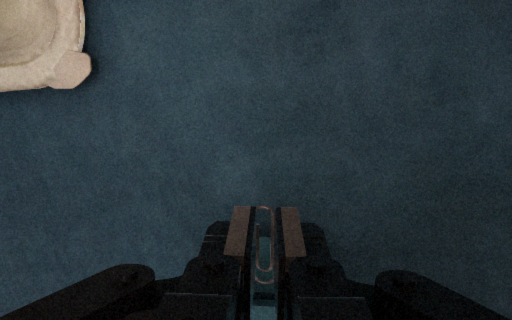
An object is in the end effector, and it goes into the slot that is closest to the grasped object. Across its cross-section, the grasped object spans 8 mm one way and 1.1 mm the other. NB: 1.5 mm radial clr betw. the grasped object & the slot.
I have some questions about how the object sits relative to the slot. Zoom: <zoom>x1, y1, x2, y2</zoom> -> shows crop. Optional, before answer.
<zoom>170, 190, 300, 320</zoom>
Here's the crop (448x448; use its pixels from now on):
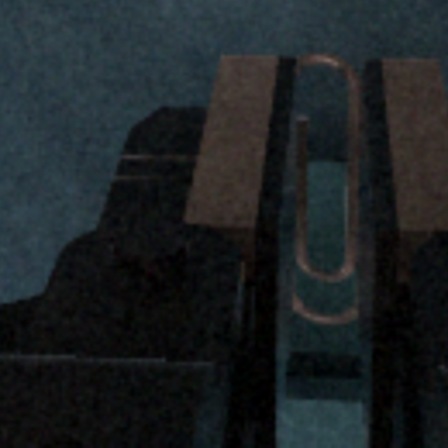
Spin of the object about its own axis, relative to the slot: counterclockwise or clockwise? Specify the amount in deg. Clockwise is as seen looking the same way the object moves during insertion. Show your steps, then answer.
Across its leading end, its midline runs from (291, 319) to (357, 329)
Matched to the slot, that would run from (291, 320) to (358, 328)
So it's rolled about 2° clockwise
Answer: clockwise, 2 deg
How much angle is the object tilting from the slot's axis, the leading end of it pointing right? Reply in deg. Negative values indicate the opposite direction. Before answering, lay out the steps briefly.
Leading end at (324, 324)
20 mm back along its center line: (327, 136)
If it were straight, that would be at (307, 134)
The difference has a component of 19.4 px right
At about 11.12 px/mm, that's 19.4 / 11.12 = 1.7 mm
Its tail end leans asin(1.7 / 20) = 5° that way, so its leading end points left
Answer: -5
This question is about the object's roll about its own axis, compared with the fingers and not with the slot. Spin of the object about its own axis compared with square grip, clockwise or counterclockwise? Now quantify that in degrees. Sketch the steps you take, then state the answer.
Across its leading end, its midline runs from (291, 319) to (357, 329)
Square in the fingers, that would run from (290, 323) to (358, 324)
So it's rolled about 12° clockwise
Answer: clockwise, 12 deg
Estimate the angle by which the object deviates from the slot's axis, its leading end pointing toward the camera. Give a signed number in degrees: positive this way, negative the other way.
-2
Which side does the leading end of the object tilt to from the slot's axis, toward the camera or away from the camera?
away
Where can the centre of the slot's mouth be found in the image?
(326, 365)
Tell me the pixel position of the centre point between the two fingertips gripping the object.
(327, 192)
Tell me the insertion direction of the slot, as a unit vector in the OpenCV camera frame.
[0.08, 0.94, 0.34]
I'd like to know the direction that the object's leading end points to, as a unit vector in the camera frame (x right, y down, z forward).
[0.00, 0.93, 0.36]
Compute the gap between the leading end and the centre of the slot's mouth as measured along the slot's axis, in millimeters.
4.5 mm
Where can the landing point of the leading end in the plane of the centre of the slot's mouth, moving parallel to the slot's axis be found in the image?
(328, 365)
